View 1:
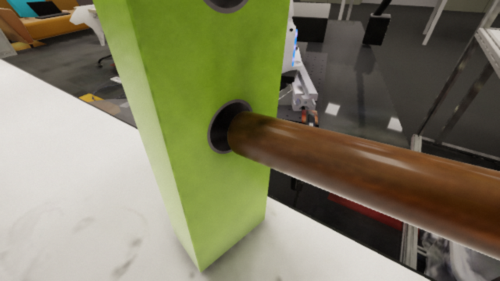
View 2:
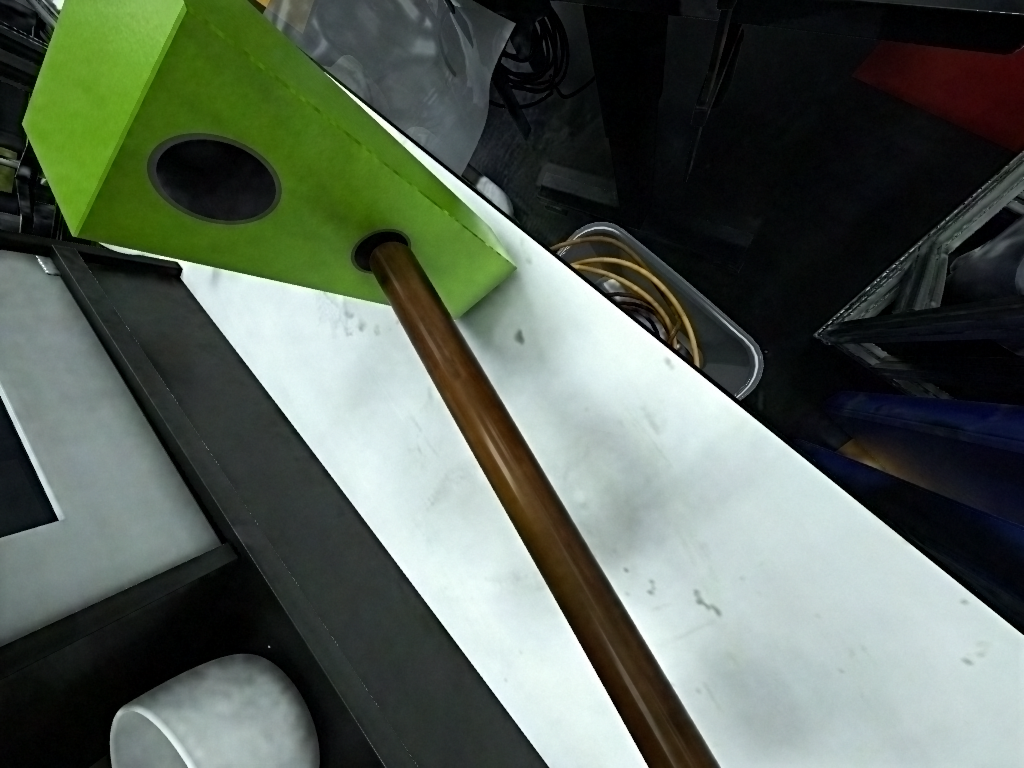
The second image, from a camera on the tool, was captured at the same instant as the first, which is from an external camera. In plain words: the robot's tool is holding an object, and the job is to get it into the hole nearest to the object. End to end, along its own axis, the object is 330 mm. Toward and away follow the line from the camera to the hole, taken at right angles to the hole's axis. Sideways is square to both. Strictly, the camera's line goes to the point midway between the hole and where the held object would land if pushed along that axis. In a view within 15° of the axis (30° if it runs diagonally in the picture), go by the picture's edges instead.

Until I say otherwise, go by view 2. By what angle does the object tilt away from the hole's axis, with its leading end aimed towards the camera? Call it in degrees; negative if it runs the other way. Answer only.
-13
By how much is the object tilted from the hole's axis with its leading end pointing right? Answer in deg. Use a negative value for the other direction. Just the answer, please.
1
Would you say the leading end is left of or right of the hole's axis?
right
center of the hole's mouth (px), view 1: [232, 127]
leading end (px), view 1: [240, 131]
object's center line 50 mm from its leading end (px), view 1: [390, 181]
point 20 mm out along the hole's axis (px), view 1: [269, 154]
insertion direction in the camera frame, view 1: [-0.67, -0.47, 0.58]
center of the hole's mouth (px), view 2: [382, 252]
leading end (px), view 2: [390, 257]
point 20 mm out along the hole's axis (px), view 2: [408, 296]
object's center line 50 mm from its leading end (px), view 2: [450, 361]
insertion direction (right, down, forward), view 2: [-0.53, -0.84, 0.13]
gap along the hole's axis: 3.3 mm
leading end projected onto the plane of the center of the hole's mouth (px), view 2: [386, 250]
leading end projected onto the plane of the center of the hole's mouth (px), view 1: [234, 128]
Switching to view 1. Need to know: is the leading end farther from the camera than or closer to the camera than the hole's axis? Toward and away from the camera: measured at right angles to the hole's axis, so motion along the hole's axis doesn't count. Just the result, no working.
farther
